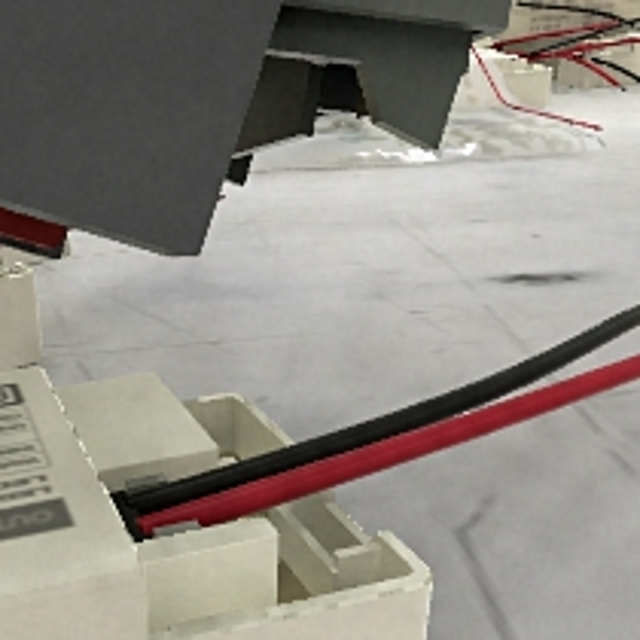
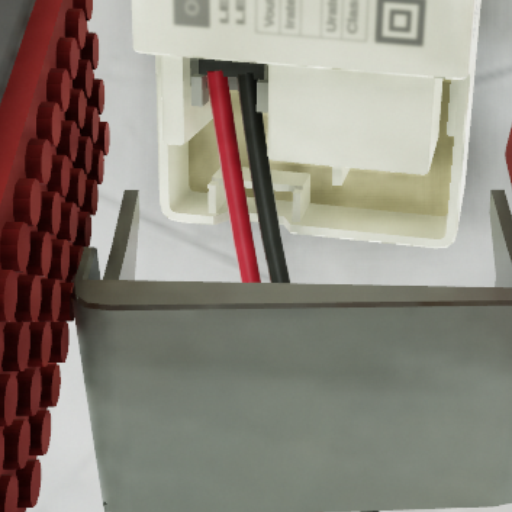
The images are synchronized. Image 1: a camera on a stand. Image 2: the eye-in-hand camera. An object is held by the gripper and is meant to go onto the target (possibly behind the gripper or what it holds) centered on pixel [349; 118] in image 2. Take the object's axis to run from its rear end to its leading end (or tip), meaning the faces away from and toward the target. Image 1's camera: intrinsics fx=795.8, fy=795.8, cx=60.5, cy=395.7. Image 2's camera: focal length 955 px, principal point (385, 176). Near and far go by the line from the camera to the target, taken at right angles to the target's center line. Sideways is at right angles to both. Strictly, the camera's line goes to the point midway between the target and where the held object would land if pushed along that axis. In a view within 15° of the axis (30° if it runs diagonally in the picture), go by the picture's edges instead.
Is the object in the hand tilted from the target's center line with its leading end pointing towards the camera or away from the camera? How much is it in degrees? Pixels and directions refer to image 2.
towards, 6°
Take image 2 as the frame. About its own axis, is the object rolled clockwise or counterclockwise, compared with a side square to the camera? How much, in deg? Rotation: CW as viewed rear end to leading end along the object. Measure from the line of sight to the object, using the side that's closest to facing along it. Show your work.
Across its leading end, its midline runs from (134, 283) to (491, 279)
Square to the camera, that would run from (135, 289) to (492, 273)
So it's rolled about 3° clockwise
Answer: clockwise, 3°
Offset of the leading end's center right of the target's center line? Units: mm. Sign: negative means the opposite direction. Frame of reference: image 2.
5.0
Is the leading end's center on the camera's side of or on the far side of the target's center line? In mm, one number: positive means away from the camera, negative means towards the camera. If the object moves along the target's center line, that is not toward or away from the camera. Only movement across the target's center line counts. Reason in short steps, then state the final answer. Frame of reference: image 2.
Image 2: leading end at (316, 281), target at (349, 118)
Image 1: leading end at (212, 170), target at (124, 414)
Let g be the gap along the axis, d the offset away from image 2's camera, and s the offset to the right in image 2
s ≈ 5.0 mm
In image 2 it looks 15.6 mm out along the axis: 0.32 g + 0.94 d - 0.06 s = 15.6
In image 1 it looks 22.3 mm out along the axis: 0.9 g - 0.07 d + 0.44 s = 22.3
Solving: g = 23.0 mm, d = 9.1 mm
Answer: 9.1
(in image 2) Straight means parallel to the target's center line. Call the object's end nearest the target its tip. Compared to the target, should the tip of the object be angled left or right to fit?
Right.
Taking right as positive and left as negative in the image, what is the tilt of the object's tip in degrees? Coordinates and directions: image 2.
-16°
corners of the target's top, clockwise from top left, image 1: (44, 388), (152, 368), (222, 445), (89, 472)
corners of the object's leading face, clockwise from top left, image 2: (124, 189), (504, 189), (480, 360), (143, 366)
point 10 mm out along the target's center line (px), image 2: (334, 144)
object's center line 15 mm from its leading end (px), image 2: (320, 388)
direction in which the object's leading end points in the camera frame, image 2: [-0.08, -0.53, 0.85]
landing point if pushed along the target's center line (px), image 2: (354, 199)
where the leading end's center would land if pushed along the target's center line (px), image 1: (215, 393)
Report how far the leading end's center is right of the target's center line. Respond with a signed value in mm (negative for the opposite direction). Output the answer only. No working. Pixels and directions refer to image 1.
9.4
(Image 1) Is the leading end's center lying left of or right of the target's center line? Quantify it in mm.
right, 9.4 mm
